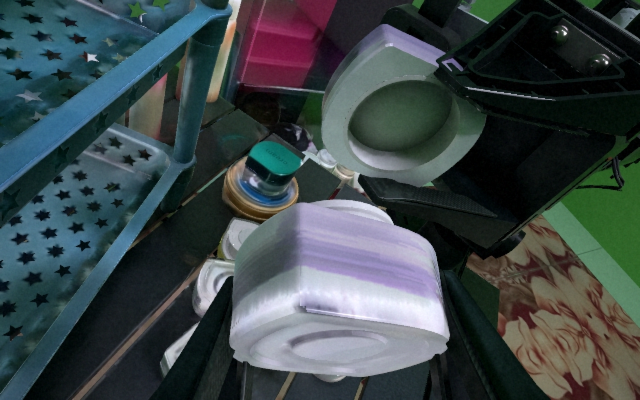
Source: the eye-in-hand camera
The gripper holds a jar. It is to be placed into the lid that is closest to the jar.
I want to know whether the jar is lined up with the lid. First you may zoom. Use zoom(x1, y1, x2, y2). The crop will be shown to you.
zoom(130, 10, 520, 400)
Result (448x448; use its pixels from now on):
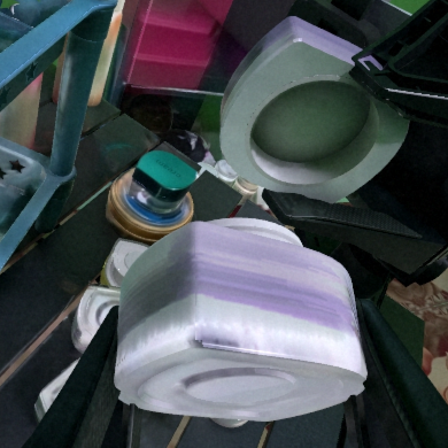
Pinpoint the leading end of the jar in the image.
[234, 258]
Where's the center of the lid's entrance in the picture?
[313, 138]
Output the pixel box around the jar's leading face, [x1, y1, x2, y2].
[164, 217, 303, 290]
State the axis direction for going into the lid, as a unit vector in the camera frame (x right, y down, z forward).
[-0.01, -0.74, 0.67]
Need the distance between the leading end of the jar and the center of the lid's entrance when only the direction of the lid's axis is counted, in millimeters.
36.8 mm
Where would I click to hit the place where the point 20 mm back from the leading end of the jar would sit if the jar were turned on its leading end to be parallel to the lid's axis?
[237, 329]
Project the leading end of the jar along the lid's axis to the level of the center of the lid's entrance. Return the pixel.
[229, 164]
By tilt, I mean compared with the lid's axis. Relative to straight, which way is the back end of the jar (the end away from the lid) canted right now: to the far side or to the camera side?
Far side
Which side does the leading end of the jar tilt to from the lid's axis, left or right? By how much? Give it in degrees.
right, 1°
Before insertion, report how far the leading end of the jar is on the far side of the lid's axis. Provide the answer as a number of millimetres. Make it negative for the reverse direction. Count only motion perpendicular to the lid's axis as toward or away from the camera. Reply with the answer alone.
4.8
